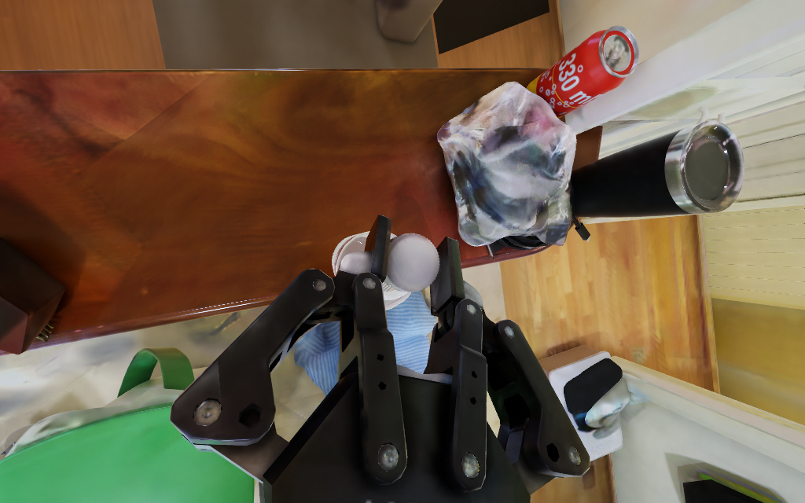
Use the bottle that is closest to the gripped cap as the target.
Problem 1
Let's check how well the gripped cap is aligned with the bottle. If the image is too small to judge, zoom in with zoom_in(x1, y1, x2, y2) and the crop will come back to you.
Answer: zoom_in(330, 190, 470, 330)
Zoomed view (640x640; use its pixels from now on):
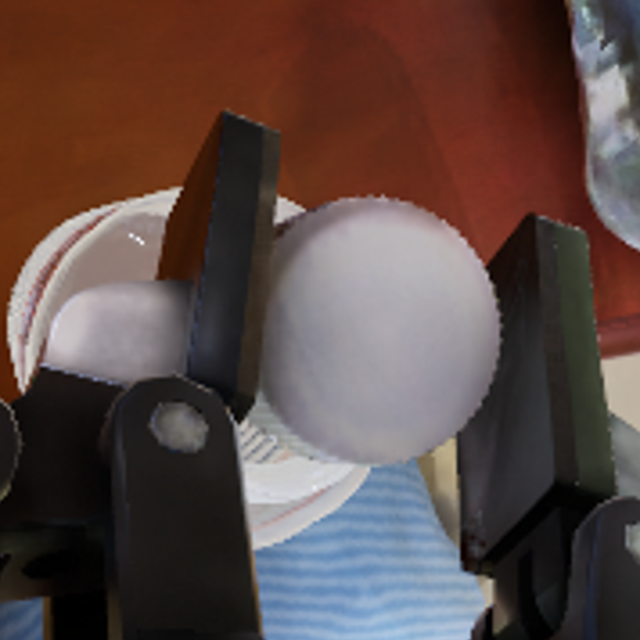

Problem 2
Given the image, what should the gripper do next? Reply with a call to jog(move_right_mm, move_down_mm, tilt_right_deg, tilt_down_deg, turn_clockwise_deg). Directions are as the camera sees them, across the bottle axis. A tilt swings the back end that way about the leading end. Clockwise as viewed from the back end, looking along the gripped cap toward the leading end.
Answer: jog(-0.5, 10.6, -2, 6, 0)
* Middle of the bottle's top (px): (291, 404)
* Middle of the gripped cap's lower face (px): (338, 335)
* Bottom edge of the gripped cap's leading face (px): (342, 464)
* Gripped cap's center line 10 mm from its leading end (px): (364, 331)
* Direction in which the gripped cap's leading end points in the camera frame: [-0.29, 0.08, 0.95]

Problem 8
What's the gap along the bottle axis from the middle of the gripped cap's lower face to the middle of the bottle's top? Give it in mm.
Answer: Hard to tell from nearly end-on: about 17 to 36 mm. A side view would settle it.
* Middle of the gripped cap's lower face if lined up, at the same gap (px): (334, 424)
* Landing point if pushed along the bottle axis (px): (294, 325)
